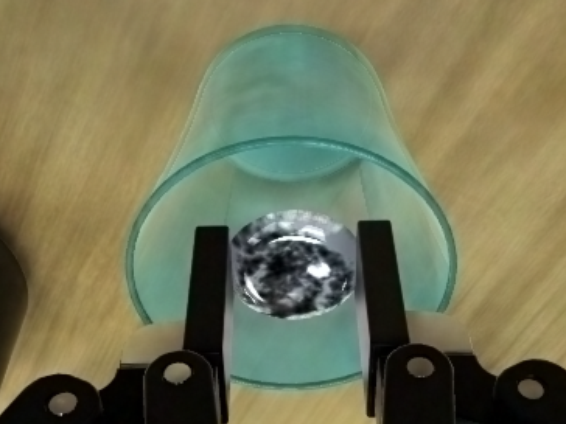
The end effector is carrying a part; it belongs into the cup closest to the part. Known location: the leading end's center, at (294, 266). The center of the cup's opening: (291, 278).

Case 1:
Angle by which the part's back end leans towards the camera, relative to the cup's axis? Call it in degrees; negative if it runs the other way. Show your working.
If it were straight, the part would be seen about 41° from end-on
It's seen about 40° from end-on
Its back end leans 41 - 40 = 1° closer to the camera, so its leading end points farther from the camera
=> 1
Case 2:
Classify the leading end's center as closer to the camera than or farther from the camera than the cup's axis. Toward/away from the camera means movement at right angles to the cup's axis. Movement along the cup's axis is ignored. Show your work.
Leading end at (294, 266), cup at (291, 278)
Gap along the axis ≈ 8.3 mm
Pushed straight in, it lands at (293, 242)
Its miss has a component of 35.6 px closer to the camera
Scale that way ≈ 3.28 px/mm
Offset = 35.6 / 3.28 = 10.9 mm
=> closer
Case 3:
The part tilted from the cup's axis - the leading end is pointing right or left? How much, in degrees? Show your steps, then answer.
Leading end at (294, 266)
10 mm back along its center line: (295, 296)
If it were straight, that would be at (294, 296)
The difference has a component of 0.8 px right
At about 4.69 px/mm, that's 0.8 / 4.69 = 0.2 mm
Its back end leans asin(0.2 / 10) = 1° that way, so its leading end points left
=> 1° left
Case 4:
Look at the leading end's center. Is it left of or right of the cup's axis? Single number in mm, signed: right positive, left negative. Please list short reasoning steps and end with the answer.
Leading end at (294, 266), cup at (291, 278)
Gap along the axis ≈ 8.3 mm
Pushed straight in, it lands at (293, 242)
Its miss has a component of 2.5 px right
Scale that way ≈ 4.28 px/mm
Offset = 2.5 / 4.28 = 0.6 mm
=> 0.6
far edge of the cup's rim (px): (292, 386)
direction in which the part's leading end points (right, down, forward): [-0.03, -0.57, 0.82]
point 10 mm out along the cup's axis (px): (291, 307)
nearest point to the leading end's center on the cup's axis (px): (291, 302)
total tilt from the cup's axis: 1°
